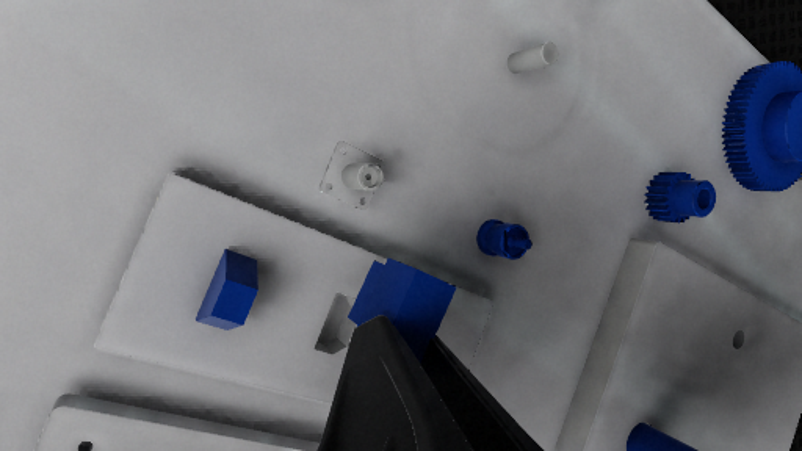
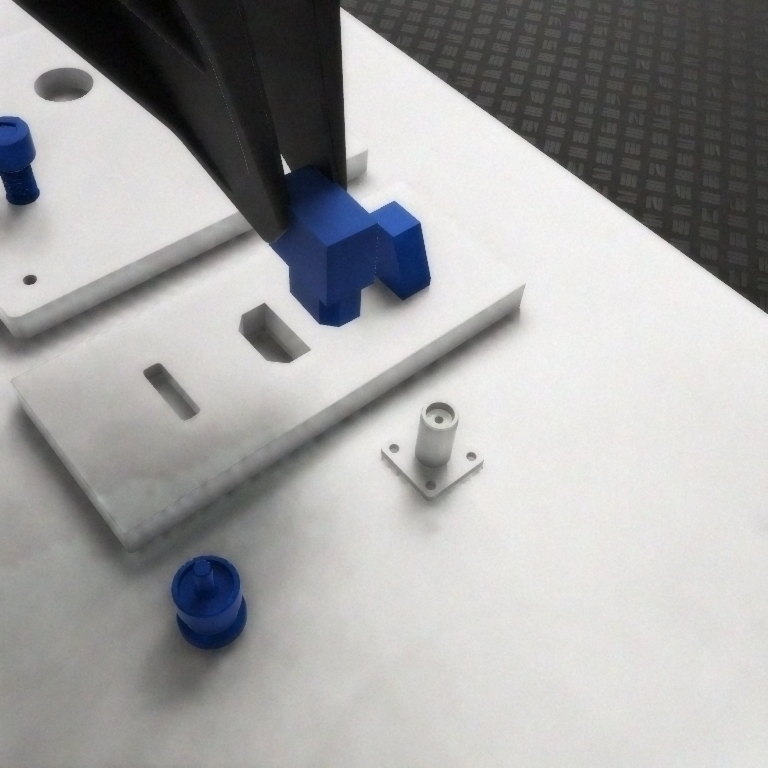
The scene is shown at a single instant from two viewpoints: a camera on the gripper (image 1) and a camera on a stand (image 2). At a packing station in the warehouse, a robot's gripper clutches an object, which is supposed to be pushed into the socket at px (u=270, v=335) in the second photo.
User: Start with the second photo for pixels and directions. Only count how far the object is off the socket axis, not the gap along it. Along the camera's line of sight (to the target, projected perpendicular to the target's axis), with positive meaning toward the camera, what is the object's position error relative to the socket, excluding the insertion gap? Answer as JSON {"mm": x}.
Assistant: {"mm": 9}
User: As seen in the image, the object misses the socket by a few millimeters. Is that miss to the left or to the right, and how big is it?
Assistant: To the right, 11 mm
